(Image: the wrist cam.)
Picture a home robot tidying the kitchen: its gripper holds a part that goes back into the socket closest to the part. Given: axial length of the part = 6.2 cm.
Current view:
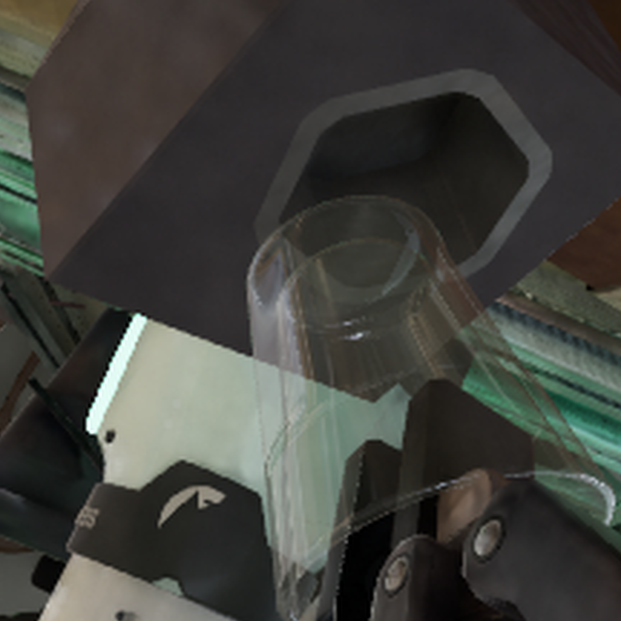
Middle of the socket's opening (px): [405, 198]
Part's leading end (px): [341, 262]
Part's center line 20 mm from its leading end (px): [372, 348]
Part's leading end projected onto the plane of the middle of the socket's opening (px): [337, 248]
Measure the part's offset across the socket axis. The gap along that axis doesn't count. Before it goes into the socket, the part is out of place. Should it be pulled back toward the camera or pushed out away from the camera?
Pulled back
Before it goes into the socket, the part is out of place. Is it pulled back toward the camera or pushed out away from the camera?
Pushed out
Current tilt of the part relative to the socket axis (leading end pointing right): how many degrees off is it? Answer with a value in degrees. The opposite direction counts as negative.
-1
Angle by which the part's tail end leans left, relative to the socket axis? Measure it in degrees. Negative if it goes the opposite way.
-1
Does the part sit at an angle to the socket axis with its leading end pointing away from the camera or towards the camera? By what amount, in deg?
4° towards
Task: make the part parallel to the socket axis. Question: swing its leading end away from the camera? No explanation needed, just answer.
Yes
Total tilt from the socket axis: 4°
